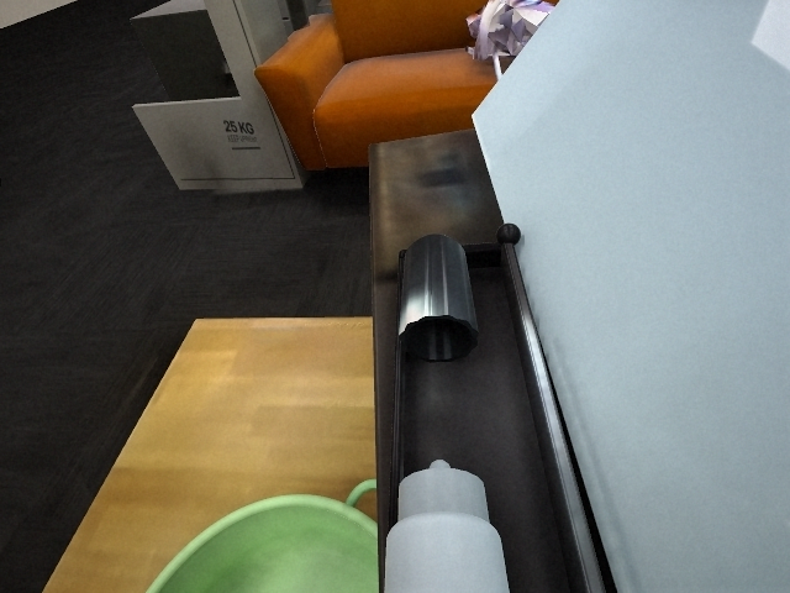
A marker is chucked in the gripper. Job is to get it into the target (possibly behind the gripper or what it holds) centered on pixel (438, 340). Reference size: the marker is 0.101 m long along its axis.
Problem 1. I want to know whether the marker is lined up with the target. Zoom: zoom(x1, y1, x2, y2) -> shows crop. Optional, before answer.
zoom(280, 223, 650, 593)
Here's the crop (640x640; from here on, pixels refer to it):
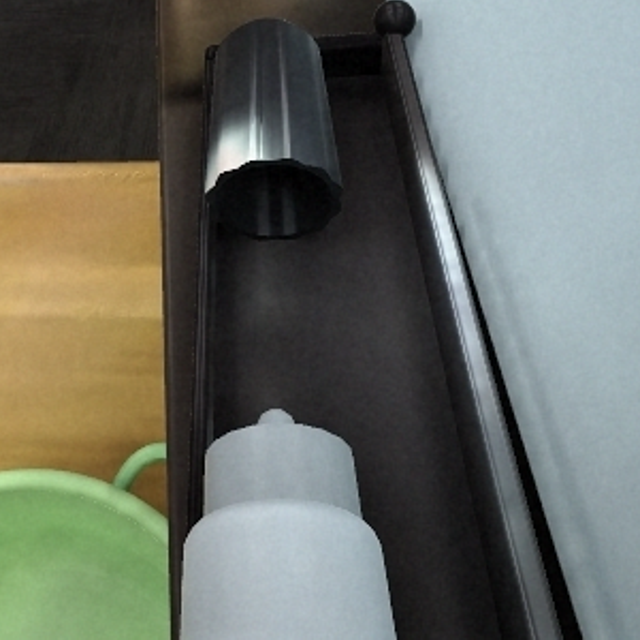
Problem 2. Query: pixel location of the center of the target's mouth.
(273, 202)
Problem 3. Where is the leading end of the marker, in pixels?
(275, 411)
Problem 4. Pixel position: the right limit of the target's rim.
(333, 200)
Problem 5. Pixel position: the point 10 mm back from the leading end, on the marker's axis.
(281, 514)
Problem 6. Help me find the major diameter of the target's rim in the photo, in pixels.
116
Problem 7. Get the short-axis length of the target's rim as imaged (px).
71
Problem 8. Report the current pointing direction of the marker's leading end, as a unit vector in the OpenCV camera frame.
[0.03, -0.63, 0.77]
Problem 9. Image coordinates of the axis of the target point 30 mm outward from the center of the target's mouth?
(284, 432)
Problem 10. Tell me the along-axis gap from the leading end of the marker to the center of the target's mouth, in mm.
29.0
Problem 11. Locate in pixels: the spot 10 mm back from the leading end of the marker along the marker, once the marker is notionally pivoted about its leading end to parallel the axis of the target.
(279, 519)
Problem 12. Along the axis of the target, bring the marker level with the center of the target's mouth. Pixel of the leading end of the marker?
(267, 188)
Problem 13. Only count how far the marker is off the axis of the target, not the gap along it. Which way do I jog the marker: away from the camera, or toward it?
away
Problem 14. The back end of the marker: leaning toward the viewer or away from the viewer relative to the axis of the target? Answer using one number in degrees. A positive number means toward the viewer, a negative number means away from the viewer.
7
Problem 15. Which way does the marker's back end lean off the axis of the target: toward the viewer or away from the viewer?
Toward
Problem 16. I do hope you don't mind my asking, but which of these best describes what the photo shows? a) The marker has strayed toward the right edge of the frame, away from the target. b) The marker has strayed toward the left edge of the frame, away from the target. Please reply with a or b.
b
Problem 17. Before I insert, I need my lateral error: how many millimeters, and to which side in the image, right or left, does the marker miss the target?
0.8 mm, left
